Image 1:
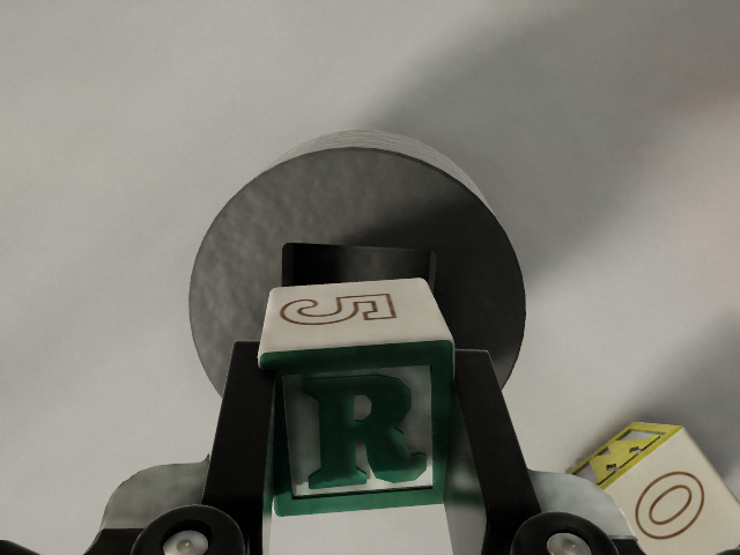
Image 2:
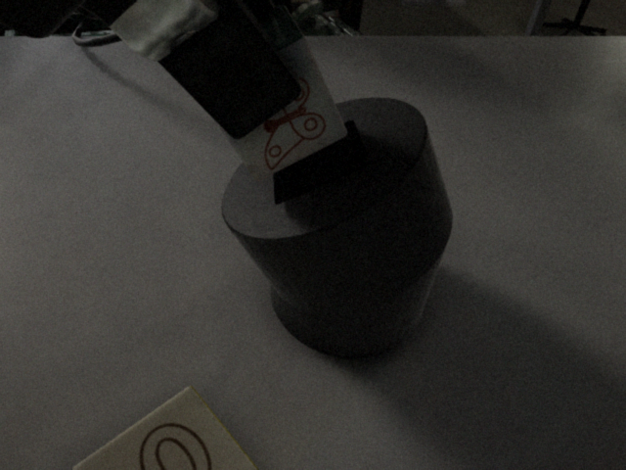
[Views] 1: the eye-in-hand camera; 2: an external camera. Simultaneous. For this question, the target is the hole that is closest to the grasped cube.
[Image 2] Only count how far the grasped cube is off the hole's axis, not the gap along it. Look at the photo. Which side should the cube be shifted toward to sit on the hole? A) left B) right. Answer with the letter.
B
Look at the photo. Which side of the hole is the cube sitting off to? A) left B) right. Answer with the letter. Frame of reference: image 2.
A
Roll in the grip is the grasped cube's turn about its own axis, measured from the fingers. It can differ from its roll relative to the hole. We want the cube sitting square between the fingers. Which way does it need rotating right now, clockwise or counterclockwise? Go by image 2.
It needs rotating clockwise, by 6°.
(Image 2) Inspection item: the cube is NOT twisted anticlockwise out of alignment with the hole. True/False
False
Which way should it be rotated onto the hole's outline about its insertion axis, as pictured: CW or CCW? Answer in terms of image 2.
CW
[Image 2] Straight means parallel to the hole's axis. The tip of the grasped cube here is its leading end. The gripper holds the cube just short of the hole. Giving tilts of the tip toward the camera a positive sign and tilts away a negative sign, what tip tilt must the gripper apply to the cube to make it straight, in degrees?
+6°
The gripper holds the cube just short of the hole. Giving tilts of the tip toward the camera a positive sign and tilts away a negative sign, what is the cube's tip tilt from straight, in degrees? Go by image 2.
-6°
